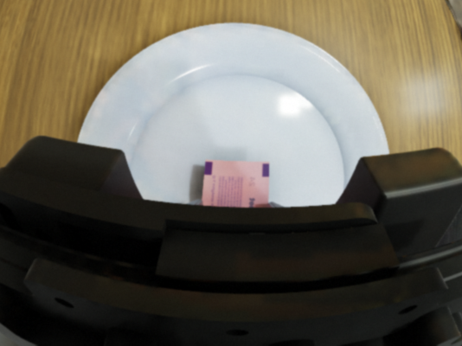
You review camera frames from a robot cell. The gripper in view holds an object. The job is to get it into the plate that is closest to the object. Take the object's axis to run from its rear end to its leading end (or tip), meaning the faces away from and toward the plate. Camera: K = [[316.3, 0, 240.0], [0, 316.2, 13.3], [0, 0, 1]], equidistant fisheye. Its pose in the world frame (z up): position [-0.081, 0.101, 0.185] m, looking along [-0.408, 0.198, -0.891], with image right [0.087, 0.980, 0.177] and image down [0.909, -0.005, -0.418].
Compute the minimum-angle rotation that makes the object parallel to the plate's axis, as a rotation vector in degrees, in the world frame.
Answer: [-9, 0, 0]

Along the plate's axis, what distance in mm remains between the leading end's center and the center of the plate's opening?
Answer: Hard to tell when looking along the axis: probably 0 to 16 mm. A look from the side would help.

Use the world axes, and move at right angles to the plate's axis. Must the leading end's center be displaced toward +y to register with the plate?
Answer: yes
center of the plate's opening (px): [246, 182]
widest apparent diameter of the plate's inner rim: 291 px
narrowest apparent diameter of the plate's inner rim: 280 px
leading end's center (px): [234, 217]

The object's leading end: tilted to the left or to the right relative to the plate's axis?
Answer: right
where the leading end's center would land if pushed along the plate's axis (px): [232, 214]

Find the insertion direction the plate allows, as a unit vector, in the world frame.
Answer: [0.00, 0.00, -1.00]

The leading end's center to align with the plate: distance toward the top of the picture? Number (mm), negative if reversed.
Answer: 18

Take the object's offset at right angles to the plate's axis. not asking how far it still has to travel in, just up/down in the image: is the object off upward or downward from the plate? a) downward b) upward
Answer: a

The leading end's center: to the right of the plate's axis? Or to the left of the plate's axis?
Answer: left

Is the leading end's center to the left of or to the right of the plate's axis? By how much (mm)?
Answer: left, 8 mm
